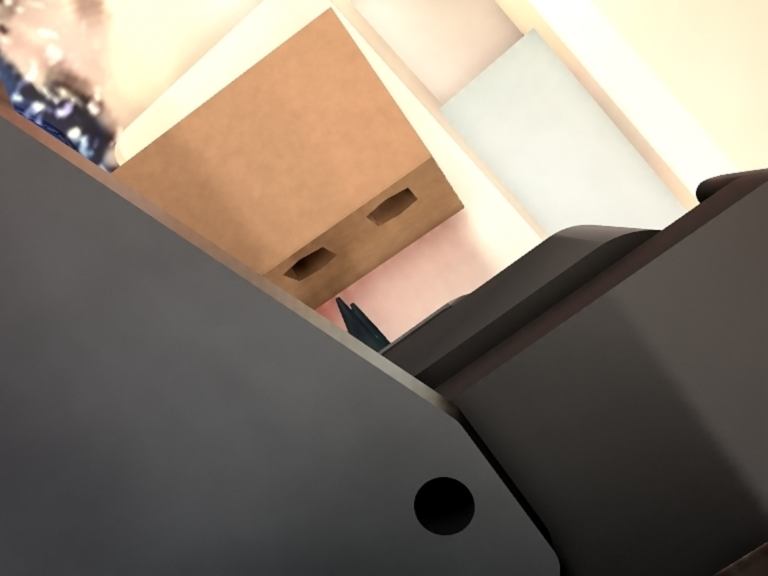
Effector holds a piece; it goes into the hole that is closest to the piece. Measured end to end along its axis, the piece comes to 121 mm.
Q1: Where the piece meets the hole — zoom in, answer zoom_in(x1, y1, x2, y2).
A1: zoom_in(190, 190, 380, 380)
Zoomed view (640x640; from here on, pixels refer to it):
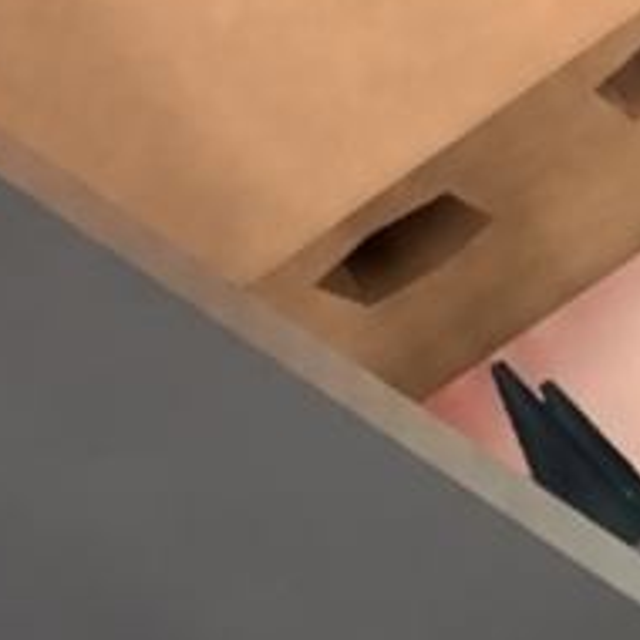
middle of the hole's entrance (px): (405, 251)
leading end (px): (520, 373)
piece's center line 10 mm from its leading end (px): (601, 502)
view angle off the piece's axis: 75°
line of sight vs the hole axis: 71°
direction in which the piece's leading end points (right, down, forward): [-0.53, -0.82, 0.24]

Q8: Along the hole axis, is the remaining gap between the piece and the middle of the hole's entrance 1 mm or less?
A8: no
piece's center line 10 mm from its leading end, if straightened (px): (599, 503)
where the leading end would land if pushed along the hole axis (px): (429, 220)

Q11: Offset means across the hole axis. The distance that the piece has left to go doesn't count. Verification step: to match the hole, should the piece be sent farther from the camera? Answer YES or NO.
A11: YES

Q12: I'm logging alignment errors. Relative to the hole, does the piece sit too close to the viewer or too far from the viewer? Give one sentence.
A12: It sits too close to the viewer.

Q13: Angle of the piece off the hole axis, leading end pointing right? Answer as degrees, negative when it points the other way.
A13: -1

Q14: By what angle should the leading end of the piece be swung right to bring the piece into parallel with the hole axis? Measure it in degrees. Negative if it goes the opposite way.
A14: 1
